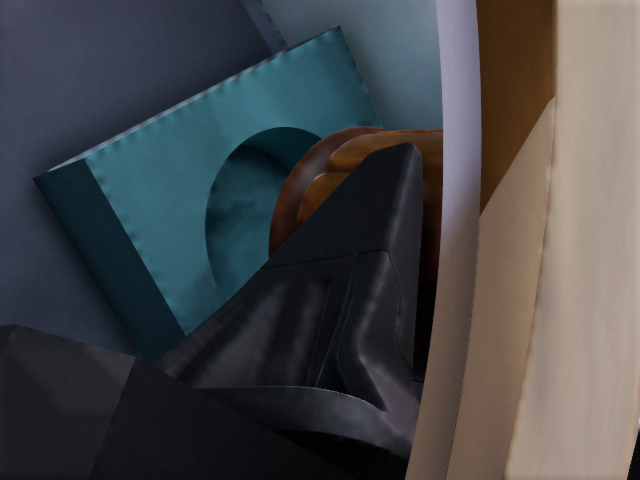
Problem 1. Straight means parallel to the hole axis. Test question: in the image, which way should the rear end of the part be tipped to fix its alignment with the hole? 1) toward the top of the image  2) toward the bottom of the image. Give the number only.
1
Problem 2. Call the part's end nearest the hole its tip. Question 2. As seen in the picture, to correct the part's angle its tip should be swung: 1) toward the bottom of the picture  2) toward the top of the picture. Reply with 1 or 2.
1
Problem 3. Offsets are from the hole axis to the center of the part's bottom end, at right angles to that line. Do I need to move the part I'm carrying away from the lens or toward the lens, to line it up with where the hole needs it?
I need to move it away from the lens.
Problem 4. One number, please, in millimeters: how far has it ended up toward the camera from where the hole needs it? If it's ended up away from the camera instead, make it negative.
+2 mm
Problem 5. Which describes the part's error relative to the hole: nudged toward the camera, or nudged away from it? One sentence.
It's nudged toward the camera.
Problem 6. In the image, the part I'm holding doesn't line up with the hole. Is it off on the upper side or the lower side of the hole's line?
lower
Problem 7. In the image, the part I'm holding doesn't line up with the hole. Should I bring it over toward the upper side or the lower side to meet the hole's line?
upper
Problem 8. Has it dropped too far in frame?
Yes
